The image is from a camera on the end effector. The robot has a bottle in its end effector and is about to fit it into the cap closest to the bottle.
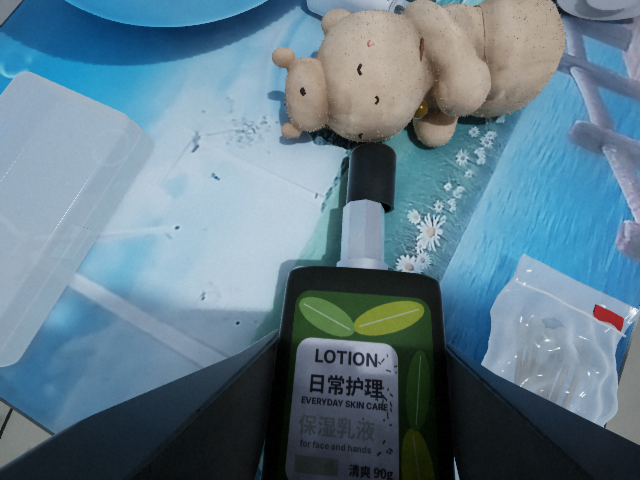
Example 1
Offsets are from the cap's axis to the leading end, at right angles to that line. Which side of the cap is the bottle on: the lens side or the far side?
the lens side

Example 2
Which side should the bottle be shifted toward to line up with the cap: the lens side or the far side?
the far side

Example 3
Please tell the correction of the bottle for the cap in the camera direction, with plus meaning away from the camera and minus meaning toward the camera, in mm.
+10.4 mm

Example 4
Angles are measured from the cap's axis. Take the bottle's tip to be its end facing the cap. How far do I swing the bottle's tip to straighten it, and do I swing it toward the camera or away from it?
8°, toward the camera

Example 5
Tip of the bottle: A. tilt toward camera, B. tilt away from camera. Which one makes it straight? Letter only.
A

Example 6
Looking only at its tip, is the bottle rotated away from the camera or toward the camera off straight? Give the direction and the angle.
Away from the camera, 8°

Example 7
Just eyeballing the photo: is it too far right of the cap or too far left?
It's too far left.

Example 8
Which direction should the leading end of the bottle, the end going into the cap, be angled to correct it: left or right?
right

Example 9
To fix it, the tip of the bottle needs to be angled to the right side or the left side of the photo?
It needs to be angled to the right side.
